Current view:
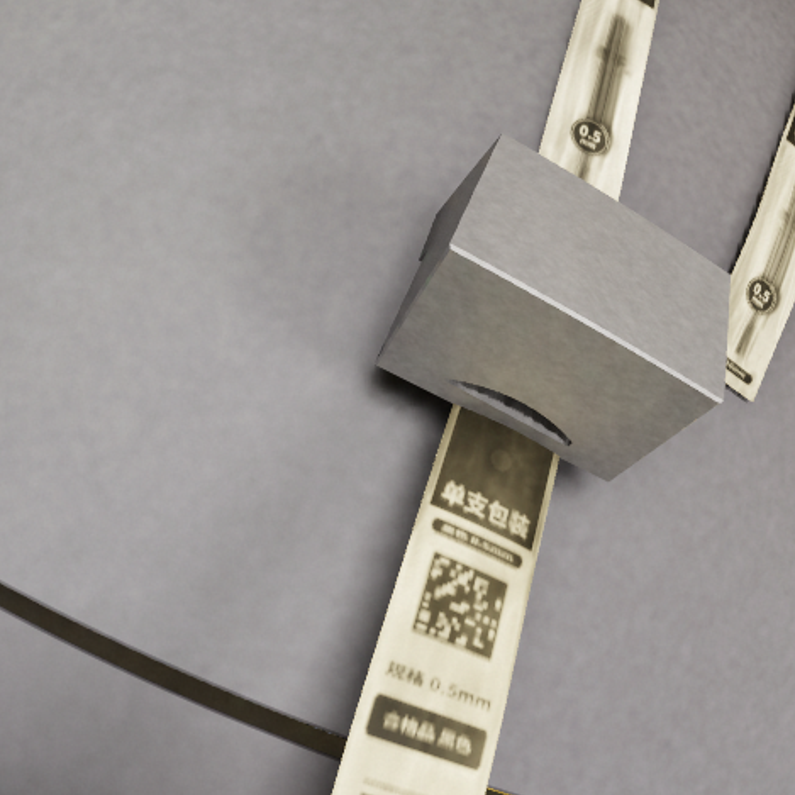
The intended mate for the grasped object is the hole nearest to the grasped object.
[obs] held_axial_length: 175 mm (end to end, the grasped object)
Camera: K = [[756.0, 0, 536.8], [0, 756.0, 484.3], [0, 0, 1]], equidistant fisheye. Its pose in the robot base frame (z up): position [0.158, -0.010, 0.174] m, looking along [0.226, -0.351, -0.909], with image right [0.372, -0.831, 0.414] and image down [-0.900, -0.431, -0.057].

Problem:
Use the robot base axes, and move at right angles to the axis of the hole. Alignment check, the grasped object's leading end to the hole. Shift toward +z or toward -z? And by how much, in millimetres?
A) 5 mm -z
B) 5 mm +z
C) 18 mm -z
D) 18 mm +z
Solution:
B
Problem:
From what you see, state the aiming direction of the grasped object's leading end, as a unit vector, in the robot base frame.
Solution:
[0.93, 0.00, -0.38]
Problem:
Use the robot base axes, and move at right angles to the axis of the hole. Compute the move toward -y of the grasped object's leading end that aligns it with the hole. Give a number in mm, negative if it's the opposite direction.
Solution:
-2
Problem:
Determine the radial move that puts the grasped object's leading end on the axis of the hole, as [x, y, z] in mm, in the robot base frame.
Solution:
[2.0, 2.5, 5.4]
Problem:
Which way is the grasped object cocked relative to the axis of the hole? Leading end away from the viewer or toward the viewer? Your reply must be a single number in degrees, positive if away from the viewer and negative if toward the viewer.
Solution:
1
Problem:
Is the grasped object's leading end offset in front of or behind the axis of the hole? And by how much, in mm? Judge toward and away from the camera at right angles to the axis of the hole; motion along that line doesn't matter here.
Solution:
behind, 6 mm
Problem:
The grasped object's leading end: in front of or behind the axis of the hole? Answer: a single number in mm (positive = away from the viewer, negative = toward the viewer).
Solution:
6
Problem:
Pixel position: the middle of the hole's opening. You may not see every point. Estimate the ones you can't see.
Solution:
(513, 407)
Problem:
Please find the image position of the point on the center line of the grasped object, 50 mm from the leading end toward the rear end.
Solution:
(452, 643)
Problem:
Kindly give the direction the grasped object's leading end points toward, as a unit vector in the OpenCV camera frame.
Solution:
[0.19, -0.81, 0.55]
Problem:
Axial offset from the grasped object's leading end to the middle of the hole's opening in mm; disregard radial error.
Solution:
1 mm
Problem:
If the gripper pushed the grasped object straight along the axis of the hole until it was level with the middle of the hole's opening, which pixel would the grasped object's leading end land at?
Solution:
(509, 425)
